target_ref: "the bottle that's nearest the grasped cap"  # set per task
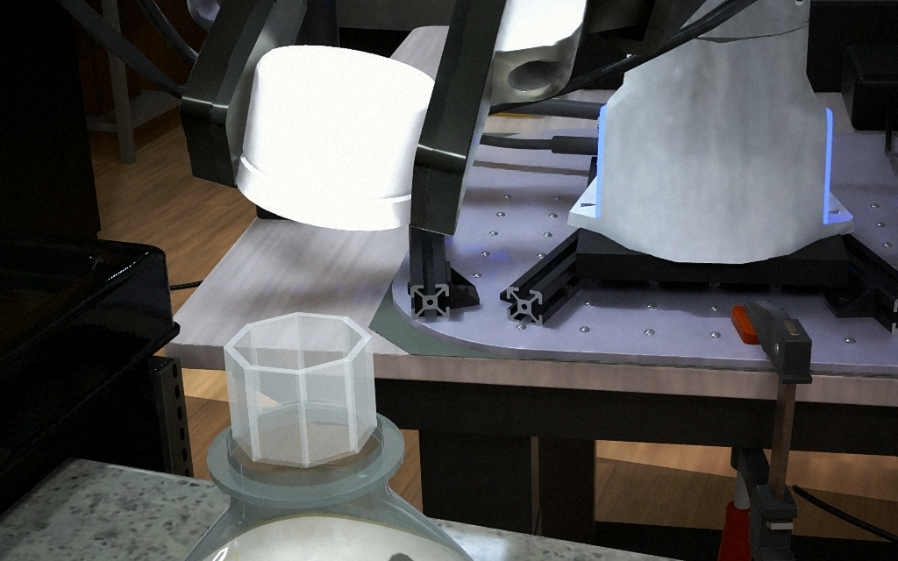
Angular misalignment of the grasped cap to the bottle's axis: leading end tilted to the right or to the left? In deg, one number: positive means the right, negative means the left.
-12
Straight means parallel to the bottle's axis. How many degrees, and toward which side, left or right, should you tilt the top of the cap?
12 degrees, left
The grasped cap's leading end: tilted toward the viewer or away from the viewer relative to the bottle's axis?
Away
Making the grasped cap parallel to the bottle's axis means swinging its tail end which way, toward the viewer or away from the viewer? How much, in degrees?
Away, 2°
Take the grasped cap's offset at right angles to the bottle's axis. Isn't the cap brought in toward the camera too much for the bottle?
Yes
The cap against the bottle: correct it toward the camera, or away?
away
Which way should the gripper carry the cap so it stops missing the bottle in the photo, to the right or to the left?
It should carry it to the left.
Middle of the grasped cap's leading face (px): [330, 194]
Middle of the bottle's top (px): [297, 341]
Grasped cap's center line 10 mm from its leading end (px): [340, 133]
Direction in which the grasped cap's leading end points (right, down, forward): [-0.19, 0.90, 0.39]
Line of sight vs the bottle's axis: 65°
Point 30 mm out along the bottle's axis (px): [284, 165]
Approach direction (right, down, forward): [0.03, 0.92, 0.39]
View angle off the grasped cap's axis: 70°
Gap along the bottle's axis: 25.2 mm
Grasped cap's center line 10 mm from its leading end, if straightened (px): [326, 132]
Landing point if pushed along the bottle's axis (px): [339, 340]
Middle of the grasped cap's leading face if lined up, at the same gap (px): [286, 195]
